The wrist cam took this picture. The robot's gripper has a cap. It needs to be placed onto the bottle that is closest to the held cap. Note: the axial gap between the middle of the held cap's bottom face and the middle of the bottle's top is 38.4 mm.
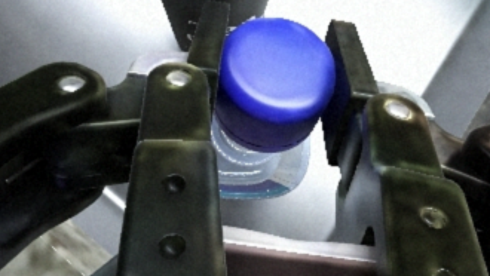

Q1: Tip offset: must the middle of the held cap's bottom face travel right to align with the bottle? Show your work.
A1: Lower end at (265, 100), bottle at (251, 120)
Gap along the axis ≈ 38.4 mm
Pushed straight on, it lands at (255, 113)
Its miss has a component of 3.9 px right
Scale that way ≈ 2.72 px/mm
Offset = 3.9 / 2.72 = 1.4 mm
So: No
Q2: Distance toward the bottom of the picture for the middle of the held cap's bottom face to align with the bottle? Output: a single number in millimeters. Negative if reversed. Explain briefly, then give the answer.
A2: Lower end at (265, 100), bottle at (251, 120)
Gap along the axis ≈ 38.4 mm
Pushed straight on, it lands at (255, 113)
Its miss has a component of 6.6 px toward the top of the picture
Scale that way ≈ 2.75 px/mm
Offset = 6.6 / 2.75 = 2.4 mm
So: 2.4
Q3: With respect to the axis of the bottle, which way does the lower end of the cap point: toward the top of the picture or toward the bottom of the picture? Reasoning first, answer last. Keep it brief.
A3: Lower end at (265, 100)
20 mm back along its center line: (277, 65)
If it were straight, that would be at (273, 89)
The difference has a component of 25.0 px toward the top of the picture
At about 4.03 px/mm, that's 25.0 / 4.03 = 6.2 mm
Its rear end leans asin(6.2 / 20) = 18° that way, so its lower end points toward the bottom of the picture
So: Down
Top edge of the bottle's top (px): (251, 85)
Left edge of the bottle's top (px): (216, 119)
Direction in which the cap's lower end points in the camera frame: [-0.11, 0.55, 0.83]
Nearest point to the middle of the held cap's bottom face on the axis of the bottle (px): (260, 108)
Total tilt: 18 degrees
